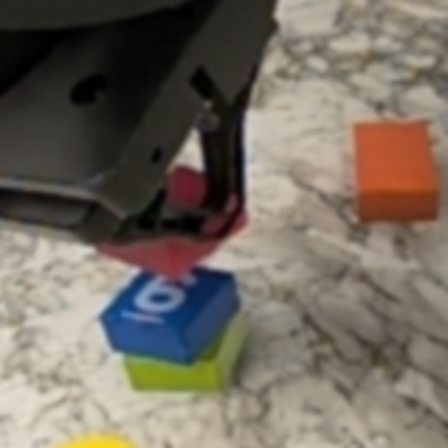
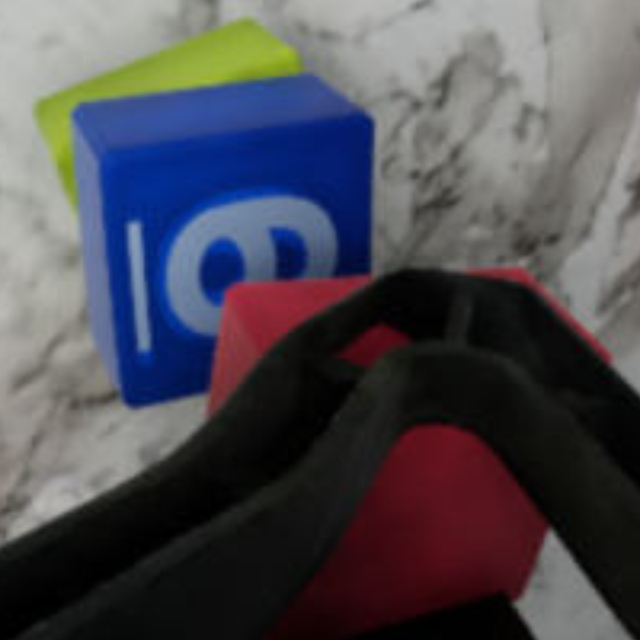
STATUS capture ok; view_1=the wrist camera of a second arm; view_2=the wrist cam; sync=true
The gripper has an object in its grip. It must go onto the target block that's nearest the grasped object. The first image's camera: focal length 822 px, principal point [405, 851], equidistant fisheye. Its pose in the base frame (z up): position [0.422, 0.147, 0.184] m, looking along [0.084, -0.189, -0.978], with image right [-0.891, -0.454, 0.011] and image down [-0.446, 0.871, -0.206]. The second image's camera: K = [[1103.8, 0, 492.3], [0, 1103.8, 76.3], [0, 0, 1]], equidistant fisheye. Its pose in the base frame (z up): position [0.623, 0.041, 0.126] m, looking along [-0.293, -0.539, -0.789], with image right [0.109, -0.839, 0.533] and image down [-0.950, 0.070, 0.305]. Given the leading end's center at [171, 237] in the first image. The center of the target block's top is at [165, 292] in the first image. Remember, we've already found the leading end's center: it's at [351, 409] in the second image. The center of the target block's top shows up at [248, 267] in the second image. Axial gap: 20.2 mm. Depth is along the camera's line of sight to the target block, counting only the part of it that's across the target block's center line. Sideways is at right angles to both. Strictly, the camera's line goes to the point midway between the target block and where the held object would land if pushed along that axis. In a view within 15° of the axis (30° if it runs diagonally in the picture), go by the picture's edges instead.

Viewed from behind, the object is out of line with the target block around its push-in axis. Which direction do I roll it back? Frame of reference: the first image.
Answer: Counterclockwise

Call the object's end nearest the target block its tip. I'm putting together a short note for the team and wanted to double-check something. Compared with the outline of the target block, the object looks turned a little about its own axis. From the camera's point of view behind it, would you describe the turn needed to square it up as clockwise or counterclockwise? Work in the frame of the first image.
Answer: Counterclockwise

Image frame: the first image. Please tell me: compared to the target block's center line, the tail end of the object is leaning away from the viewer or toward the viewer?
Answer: Toward

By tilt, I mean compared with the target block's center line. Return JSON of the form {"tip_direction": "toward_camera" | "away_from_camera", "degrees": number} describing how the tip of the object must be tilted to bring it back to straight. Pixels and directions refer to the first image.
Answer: {"tip_direction": "toward_camera", "degrees": 5}

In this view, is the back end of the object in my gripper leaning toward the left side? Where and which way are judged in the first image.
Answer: No

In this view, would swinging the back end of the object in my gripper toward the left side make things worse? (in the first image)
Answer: No

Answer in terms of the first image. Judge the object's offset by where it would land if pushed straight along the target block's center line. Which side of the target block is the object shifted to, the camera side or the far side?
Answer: The camera side, 1.9 mm.

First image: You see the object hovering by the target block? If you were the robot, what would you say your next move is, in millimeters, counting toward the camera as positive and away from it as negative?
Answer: -1.9 mm
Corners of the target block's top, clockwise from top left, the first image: [151, 257], [236, 270], [181, 332], [95, 316]
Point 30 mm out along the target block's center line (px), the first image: [142, 212]
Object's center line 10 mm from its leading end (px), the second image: [399, 479]
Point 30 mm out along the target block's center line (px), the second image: [380, 428]
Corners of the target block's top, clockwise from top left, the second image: [98, 154], [379, 112], [373, 357], [124, 416]
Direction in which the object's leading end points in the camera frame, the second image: [-0.50, -0.39, 0.77]
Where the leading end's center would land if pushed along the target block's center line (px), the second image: [269, 307]
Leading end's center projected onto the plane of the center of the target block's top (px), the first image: [184, 290]

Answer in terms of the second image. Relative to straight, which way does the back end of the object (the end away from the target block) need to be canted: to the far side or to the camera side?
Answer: Camera side

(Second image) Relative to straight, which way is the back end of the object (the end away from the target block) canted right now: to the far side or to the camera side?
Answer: Far side
